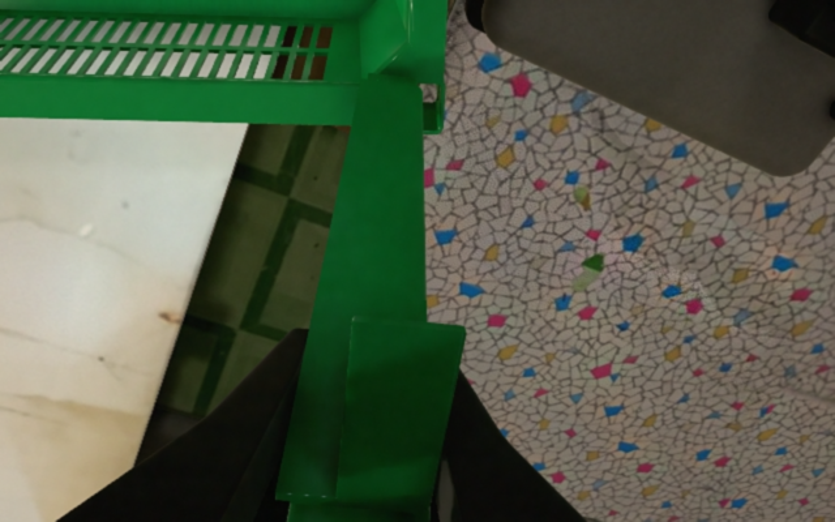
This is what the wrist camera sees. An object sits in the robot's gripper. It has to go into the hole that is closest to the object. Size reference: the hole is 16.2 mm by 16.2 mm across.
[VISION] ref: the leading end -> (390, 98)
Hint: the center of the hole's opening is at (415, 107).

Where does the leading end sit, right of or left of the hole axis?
Left

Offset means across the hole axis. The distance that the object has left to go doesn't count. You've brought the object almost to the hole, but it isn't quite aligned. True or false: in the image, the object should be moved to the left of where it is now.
False

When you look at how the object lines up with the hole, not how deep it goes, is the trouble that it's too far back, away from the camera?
No

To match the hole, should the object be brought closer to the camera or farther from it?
Farther

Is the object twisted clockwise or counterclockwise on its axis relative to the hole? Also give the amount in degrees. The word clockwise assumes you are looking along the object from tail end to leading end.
Clockwise, 5°

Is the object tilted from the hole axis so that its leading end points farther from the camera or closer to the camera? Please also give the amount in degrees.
Farther, 1°

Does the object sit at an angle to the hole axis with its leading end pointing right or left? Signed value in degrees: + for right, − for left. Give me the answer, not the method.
1

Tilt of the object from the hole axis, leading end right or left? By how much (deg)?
Right, 1°

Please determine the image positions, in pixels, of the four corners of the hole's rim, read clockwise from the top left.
(391, 82), (441, 84), (439, 131), (390, 129)

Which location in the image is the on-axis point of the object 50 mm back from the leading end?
(384, 166)

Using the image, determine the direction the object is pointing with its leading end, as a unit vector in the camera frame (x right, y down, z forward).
[0.00, -0.55, 0.83]

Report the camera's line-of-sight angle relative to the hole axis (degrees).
21°

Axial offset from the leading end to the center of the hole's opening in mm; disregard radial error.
2.4 mm

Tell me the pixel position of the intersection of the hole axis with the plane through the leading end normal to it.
(415, 110)

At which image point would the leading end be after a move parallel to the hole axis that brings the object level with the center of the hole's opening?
(390, 96)
